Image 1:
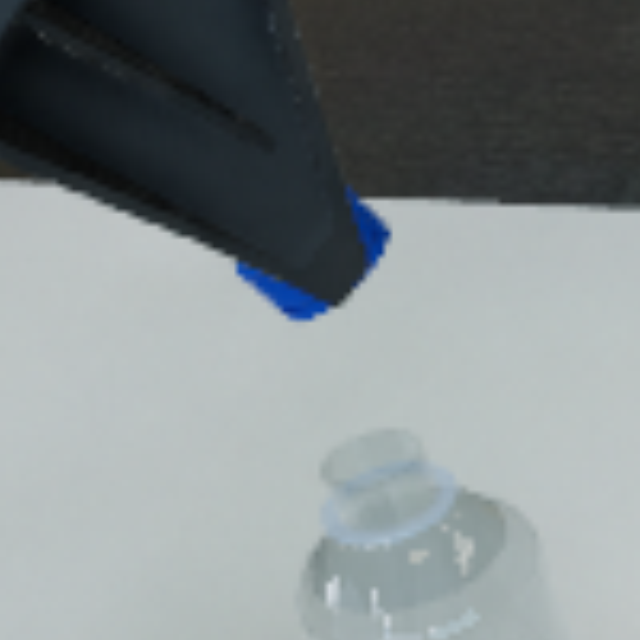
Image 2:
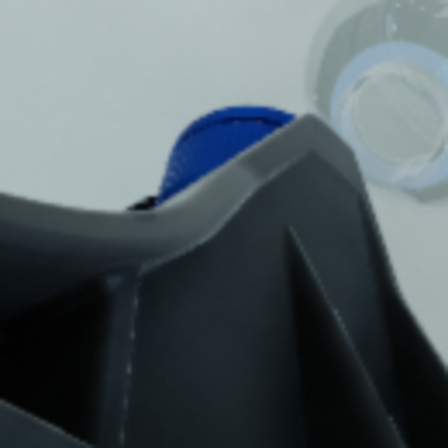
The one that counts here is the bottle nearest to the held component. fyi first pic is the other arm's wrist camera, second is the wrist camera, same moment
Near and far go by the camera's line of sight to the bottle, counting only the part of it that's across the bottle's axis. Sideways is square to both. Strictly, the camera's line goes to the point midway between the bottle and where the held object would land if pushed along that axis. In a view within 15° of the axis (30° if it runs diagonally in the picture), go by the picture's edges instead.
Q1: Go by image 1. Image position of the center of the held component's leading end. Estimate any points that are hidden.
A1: (338, 271)
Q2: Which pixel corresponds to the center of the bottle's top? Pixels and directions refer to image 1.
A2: (371, 458)
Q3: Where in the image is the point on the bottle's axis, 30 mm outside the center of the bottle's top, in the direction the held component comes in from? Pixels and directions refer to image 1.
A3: (325, 349)
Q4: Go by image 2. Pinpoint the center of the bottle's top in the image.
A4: (388, 130)
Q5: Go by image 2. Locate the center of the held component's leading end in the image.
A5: (258, 177)
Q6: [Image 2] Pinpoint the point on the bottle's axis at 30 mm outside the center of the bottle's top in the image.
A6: (351, 177)
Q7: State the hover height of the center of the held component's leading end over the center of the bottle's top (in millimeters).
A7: 42
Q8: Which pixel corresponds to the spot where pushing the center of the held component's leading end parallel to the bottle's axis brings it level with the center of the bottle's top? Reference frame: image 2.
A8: (329, 112)
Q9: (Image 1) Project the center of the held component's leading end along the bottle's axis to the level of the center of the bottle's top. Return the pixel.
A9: (400, 427)
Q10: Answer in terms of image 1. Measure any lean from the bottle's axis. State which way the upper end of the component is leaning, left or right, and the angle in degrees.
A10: Left, 26 degrees
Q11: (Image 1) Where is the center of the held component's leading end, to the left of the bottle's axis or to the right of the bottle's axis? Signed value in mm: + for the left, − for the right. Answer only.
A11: -9
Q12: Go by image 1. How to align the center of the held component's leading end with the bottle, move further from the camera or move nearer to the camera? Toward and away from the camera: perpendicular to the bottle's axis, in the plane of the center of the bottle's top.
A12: Nearer
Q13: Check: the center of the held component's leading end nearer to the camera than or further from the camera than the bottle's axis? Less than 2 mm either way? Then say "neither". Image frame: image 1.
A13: Further
